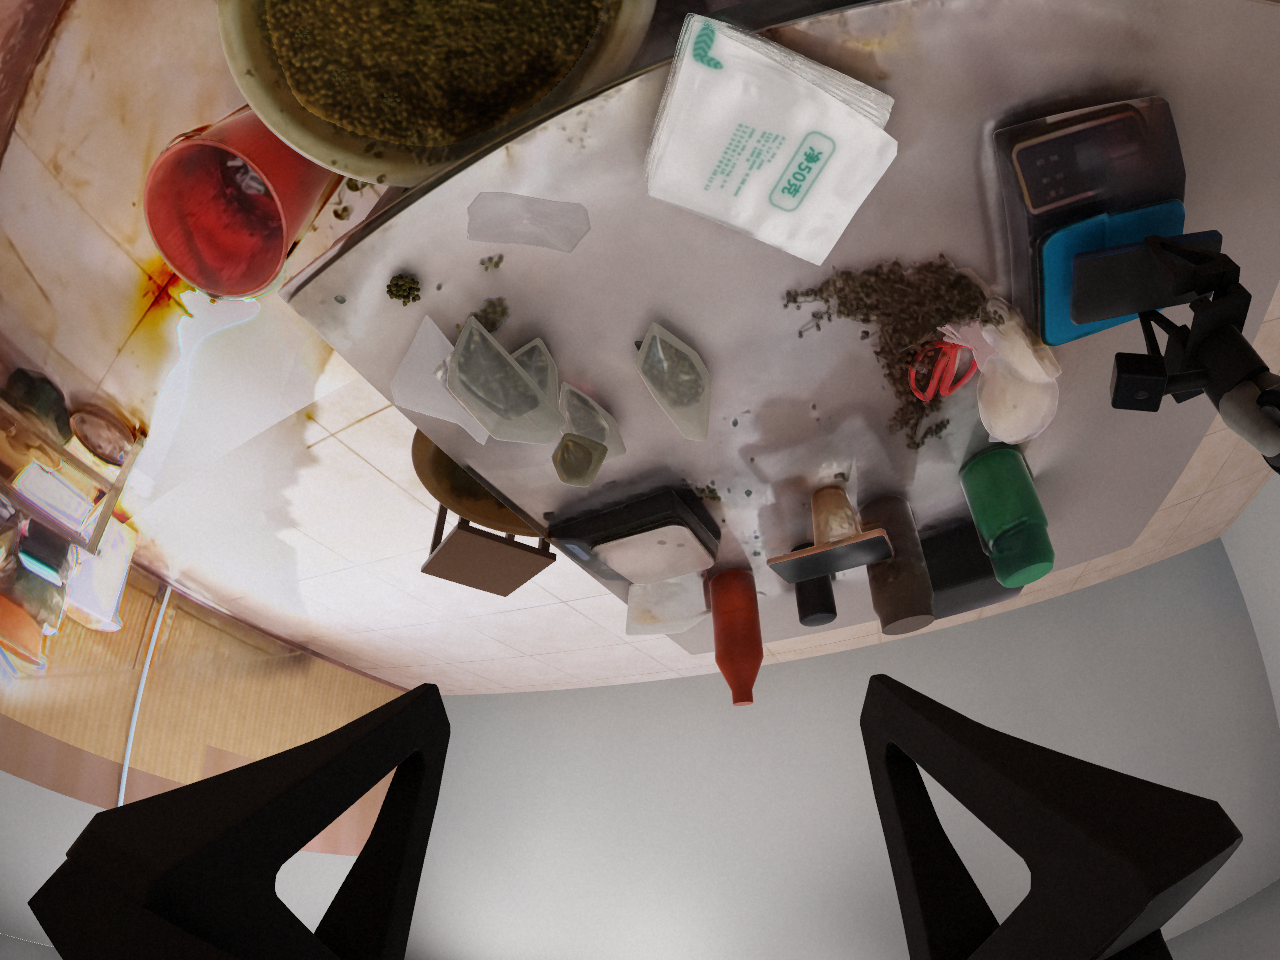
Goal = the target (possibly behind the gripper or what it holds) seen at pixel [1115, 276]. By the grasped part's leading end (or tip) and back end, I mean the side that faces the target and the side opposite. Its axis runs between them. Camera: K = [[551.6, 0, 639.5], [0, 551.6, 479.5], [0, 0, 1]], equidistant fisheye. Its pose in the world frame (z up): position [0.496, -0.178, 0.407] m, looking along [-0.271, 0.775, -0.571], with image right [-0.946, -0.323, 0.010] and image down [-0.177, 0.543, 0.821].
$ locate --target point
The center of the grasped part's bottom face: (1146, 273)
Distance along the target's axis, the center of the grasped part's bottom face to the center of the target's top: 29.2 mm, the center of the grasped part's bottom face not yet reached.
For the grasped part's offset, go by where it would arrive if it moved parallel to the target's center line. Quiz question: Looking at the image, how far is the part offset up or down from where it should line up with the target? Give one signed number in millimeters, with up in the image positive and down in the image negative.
+25.9 mm
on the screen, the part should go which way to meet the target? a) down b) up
a
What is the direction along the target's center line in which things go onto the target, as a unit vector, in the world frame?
[0.00, 0.00, -1.00]
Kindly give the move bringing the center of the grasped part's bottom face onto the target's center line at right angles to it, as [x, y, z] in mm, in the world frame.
[-8.5, 26.2, 0.0]
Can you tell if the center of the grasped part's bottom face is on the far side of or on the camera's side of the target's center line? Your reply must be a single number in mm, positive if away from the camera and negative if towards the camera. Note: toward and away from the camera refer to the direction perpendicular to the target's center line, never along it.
-9.3
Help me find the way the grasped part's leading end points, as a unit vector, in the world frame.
[-0.13, -0.07, -0.99]
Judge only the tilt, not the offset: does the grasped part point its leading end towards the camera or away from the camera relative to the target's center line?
away
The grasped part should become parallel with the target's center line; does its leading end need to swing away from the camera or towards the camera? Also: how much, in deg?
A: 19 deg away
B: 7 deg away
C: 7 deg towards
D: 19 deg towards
C
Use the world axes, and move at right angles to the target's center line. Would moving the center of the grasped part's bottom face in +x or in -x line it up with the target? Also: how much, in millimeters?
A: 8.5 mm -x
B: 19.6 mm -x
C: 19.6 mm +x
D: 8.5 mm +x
A
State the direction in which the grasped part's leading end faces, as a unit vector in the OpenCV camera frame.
[0.13, -0.83, 0.55]
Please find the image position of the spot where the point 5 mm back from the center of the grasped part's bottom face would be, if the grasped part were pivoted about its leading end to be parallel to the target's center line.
(1149, 277)
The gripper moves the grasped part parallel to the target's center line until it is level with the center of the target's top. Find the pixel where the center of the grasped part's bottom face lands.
(1128, 254)
